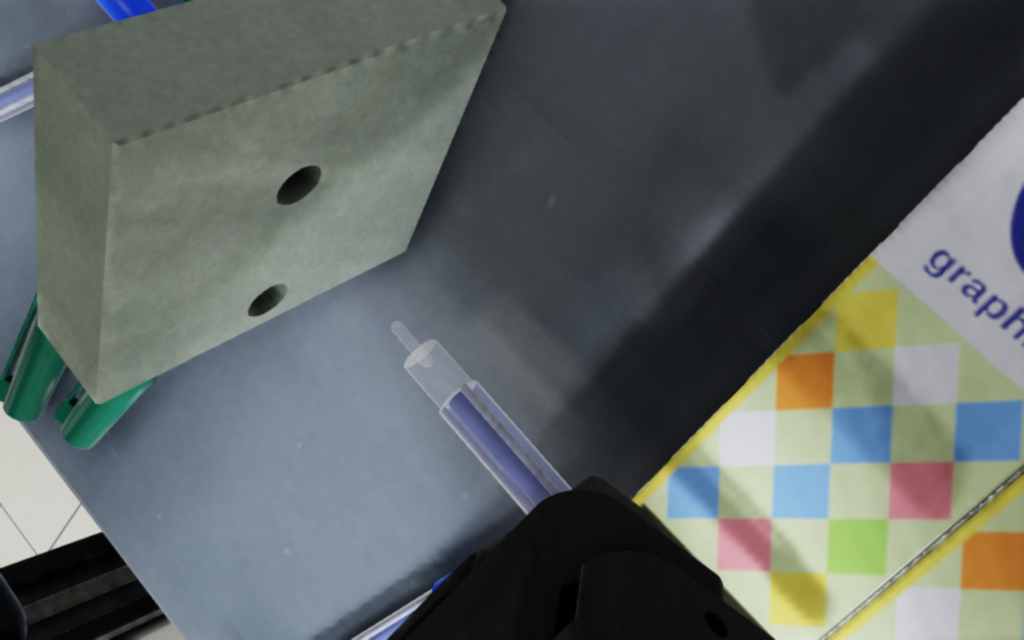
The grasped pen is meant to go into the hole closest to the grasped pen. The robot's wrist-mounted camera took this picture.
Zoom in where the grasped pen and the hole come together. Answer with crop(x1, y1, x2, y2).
crop(70, 60, 520, 510)
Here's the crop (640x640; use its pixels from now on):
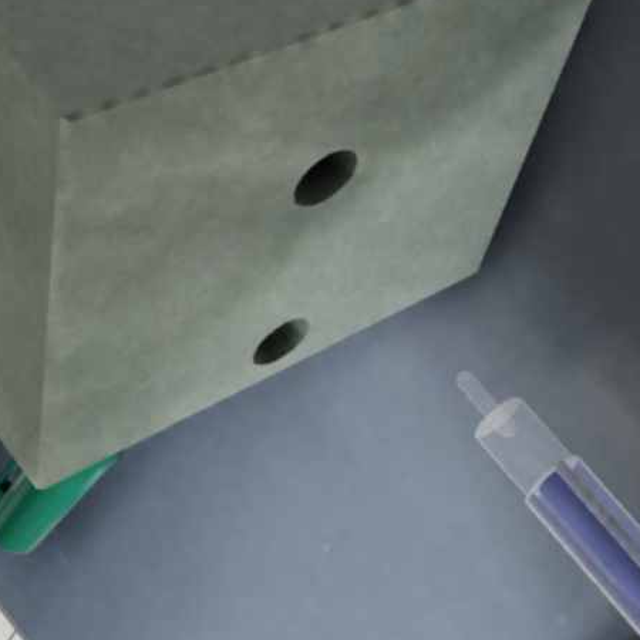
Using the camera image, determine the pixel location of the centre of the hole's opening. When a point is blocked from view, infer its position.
(326, 178)
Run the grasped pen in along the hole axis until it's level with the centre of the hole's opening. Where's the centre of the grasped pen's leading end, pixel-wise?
(306, 194)
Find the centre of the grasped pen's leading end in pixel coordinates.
(460, 374)
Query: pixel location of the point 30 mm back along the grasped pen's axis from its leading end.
(611, 547)
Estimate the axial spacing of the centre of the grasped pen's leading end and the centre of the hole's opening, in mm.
33.5 mm
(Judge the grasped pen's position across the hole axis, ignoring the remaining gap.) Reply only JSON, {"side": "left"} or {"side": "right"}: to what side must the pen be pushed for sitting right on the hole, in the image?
{"side": "right"}
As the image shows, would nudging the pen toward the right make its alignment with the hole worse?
No
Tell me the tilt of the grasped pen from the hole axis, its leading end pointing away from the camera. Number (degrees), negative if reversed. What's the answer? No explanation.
0.6
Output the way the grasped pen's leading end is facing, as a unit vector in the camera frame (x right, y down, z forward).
[-0.65, -0.71, 0.25]
